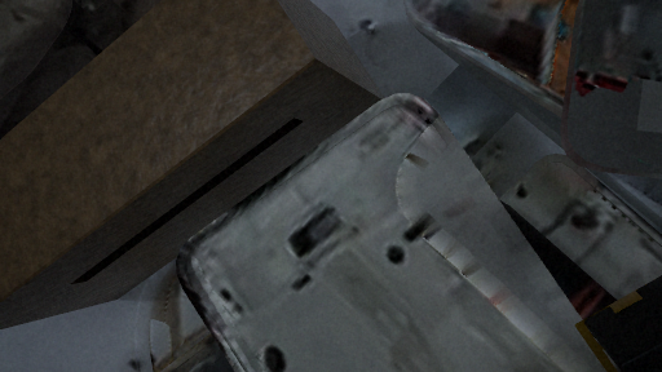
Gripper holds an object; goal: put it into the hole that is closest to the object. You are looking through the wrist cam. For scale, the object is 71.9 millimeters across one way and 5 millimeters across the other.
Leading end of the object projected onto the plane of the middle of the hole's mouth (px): [264, 141]
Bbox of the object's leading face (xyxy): [174, 87, 400, 249]
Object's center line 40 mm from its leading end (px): [381, 320]
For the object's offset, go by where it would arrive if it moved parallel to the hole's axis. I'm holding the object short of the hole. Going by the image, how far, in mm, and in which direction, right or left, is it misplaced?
25 mm, right
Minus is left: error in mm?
25 mm
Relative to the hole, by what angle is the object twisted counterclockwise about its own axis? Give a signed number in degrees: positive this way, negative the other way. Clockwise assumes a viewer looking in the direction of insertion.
0
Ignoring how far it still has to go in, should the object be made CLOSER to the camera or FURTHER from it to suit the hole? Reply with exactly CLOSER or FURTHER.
FURTHER
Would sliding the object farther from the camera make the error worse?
No
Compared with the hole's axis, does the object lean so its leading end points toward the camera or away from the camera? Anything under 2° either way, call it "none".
Toward
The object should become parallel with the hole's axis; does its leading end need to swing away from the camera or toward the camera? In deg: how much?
Away, 5°
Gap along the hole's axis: 0.009 m
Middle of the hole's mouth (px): [181, 206]
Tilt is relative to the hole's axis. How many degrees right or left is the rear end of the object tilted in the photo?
2° right.
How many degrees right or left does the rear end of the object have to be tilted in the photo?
2° left.
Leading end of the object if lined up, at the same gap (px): [199, 236]
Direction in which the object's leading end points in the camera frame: [-0.55, -0.83, 0.09]
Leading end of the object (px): [283, 172]
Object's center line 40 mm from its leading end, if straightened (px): [377, 325]
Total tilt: 5°
